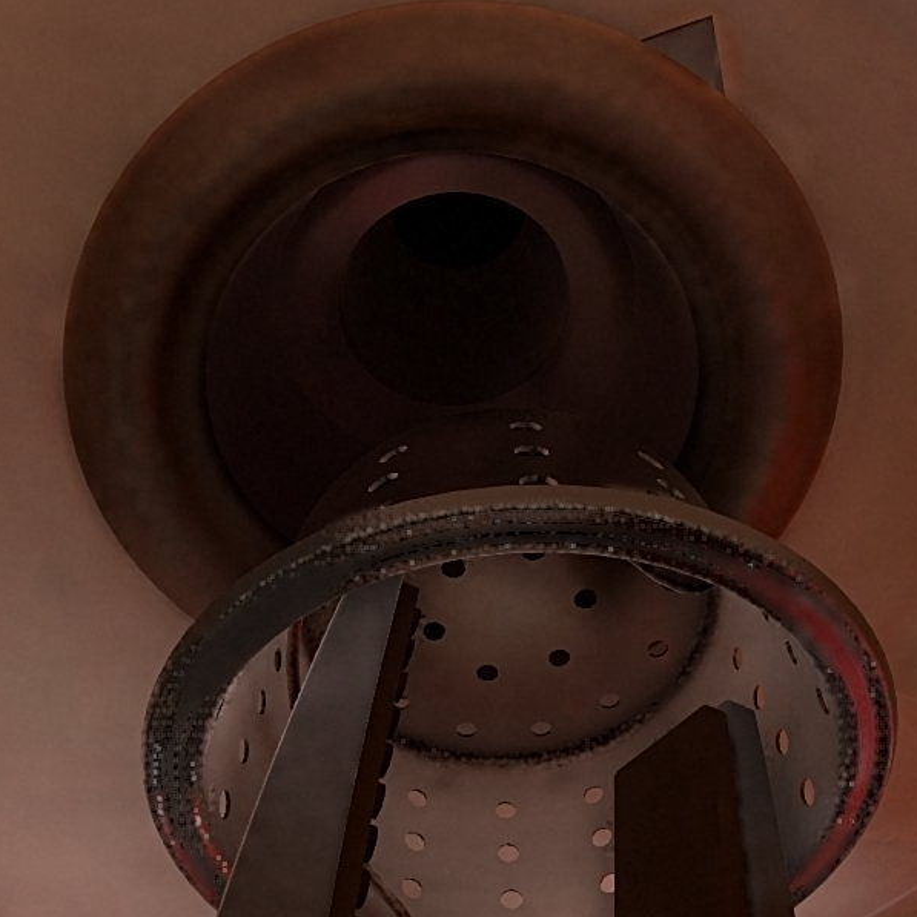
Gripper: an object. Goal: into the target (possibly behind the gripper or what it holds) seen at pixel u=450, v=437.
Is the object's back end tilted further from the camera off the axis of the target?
no

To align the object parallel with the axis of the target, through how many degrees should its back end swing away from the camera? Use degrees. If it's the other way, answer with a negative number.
8

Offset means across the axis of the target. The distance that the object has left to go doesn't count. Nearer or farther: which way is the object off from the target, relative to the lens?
Farther

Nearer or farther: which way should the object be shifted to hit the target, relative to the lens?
Nearer

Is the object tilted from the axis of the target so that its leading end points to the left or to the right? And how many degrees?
1 degree right
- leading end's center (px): (508, 612)
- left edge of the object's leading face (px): (298, 625)
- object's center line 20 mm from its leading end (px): (516, 706)
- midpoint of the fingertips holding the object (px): (535, 698)
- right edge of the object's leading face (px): (717, 603)
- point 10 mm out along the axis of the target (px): (450, 475)
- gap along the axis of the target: 9.9 mm
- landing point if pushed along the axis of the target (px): (504, 569)
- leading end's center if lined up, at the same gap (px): (450, 475)
